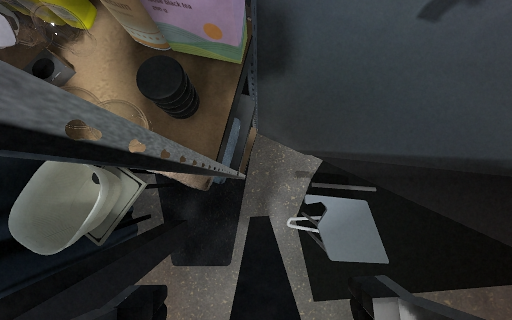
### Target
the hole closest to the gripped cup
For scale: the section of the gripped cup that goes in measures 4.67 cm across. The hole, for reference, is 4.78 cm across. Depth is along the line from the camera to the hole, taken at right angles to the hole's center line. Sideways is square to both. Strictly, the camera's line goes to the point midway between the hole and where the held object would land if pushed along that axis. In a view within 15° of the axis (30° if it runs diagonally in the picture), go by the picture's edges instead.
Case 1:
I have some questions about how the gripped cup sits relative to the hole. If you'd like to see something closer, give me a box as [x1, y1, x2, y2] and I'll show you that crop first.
[0, 0, 130, 130]
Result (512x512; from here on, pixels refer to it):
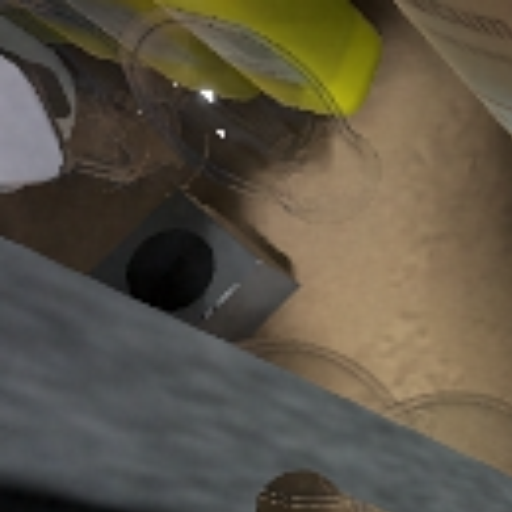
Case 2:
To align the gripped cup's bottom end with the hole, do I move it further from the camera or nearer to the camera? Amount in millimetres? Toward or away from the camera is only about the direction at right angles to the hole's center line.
Hard to tell from this view: probably between 4.0 mm further and 14.0 mm further. A closer look or another angle would help.
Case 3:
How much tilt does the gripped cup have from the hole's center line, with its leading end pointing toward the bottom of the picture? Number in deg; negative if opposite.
+3
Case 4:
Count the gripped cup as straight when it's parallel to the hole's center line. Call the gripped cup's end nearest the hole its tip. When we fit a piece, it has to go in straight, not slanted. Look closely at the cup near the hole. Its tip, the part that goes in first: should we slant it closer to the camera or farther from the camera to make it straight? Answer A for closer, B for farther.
A
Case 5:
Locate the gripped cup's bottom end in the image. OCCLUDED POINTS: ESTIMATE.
[99, 151]
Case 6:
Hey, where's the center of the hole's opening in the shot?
[170, 270]
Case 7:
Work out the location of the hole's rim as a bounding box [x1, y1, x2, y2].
[126, 228, 214, 312]
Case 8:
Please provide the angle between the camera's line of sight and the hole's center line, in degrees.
56°
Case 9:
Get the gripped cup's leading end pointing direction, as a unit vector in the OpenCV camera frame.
[-0.08, 0.12, 0.99]
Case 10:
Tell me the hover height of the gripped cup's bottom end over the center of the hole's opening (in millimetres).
52.2 mm
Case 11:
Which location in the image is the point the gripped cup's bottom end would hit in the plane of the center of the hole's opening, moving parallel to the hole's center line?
[224, 228]
